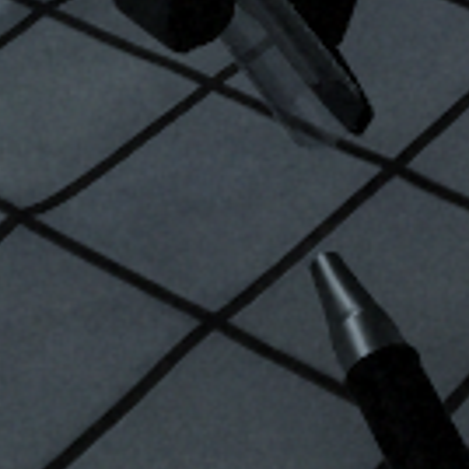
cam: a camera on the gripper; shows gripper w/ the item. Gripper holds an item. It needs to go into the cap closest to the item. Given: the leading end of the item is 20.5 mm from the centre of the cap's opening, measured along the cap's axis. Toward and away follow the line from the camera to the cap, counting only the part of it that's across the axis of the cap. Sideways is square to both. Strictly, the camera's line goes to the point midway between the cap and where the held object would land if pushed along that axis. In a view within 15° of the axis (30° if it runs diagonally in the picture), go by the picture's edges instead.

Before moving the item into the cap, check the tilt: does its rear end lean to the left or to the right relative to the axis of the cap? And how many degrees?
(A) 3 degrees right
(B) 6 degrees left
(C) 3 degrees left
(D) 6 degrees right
B
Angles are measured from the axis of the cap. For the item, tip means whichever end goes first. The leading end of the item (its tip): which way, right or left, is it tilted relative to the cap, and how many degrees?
Right, 6°
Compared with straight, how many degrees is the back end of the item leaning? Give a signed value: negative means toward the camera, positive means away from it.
+12°
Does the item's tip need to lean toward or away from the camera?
It needs to lean away from the camera.
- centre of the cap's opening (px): (324, 114)
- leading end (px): (323, 260)
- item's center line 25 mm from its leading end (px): (418, 439)
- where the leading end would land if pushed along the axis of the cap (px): (251, 157)
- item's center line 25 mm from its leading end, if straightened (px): (423, 404)
